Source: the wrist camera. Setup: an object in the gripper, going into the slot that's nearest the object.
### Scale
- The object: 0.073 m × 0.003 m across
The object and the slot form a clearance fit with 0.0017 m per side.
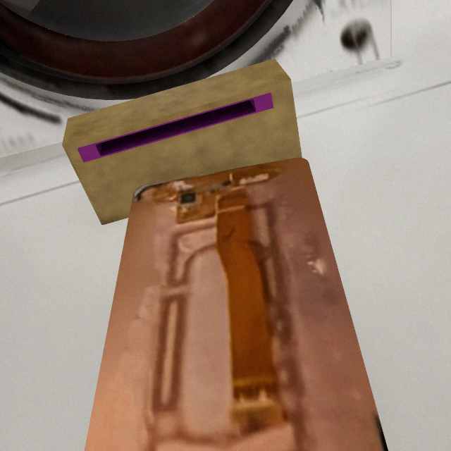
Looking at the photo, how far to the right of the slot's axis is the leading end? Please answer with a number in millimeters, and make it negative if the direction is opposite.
13.4
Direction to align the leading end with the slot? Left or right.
left
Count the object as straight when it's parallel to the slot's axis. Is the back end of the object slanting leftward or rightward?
It slants leftward.
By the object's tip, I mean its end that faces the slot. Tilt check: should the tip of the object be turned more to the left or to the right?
left
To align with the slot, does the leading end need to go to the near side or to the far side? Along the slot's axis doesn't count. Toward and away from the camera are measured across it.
near side
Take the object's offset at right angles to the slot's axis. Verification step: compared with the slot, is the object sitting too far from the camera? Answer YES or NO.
YES
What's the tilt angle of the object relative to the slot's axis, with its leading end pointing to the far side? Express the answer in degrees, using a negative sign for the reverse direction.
-3
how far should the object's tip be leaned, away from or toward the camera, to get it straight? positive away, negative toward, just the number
+3°
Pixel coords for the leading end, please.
[219, 173]
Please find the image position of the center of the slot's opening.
[176, 127]
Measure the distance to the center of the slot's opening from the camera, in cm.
23.1 cm
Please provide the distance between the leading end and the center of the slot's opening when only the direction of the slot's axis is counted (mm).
37.7 mm
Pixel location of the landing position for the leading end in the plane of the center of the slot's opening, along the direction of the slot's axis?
[207, 133]
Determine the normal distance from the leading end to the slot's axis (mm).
15.1 mm
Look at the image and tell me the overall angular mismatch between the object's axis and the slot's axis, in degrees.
10°
